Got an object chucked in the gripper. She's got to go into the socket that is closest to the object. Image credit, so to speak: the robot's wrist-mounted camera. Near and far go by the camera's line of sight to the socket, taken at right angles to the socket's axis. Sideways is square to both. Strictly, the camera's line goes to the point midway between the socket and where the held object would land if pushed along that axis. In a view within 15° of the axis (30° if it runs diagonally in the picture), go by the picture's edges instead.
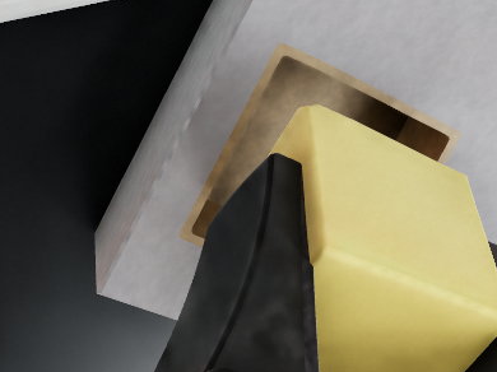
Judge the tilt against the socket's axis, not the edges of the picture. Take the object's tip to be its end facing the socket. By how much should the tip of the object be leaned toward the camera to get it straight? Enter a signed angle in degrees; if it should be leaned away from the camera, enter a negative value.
-10°
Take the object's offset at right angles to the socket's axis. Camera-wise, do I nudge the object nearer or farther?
farther
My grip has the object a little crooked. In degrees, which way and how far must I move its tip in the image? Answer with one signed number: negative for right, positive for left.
13°
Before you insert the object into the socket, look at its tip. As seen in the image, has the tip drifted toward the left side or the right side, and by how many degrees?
The right side, 13 degrees
